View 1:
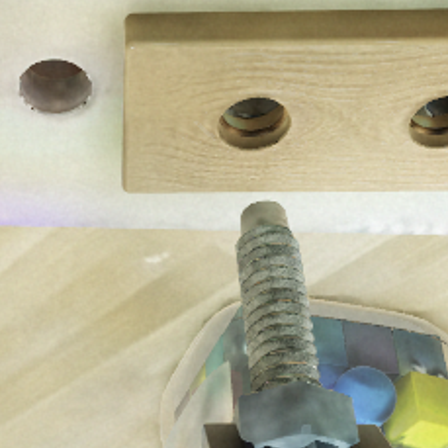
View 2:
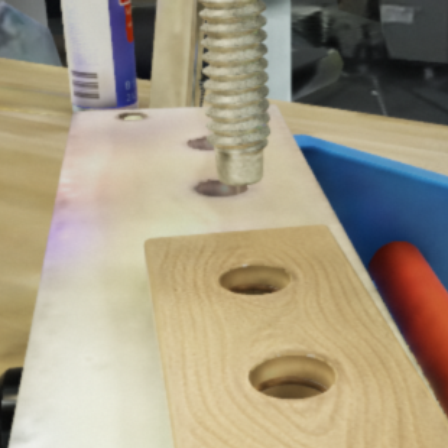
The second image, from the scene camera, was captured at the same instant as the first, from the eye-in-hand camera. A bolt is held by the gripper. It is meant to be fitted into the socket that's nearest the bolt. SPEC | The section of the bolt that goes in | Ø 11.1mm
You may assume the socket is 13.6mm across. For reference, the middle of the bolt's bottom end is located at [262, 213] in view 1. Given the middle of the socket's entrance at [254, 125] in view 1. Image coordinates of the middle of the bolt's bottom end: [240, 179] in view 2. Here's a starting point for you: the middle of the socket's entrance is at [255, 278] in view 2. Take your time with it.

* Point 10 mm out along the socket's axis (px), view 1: [258, 163]
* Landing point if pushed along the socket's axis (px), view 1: [253, 133]
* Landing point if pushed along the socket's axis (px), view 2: [243, 280]
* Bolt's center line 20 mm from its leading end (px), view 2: [235, 71]
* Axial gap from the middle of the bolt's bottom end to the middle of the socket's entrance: 20 mm

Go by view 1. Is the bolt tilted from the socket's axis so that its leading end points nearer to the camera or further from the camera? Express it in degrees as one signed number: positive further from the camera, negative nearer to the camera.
-1

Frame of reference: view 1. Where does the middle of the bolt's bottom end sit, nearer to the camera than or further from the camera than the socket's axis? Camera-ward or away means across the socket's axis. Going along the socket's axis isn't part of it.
Further

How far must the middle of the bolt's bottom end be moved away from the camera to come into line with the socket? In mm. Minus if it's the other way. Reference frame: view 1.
-2
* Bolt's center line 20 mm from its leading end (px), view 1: [274, 302]
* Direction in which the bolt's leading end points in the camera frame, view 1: [0.00, -0.84, 0.55]
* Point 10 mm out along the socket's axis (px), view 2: [254, 230]

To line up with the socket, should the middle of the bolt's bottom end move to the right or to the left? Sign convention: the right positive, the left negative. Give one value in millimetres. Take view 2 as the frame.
2
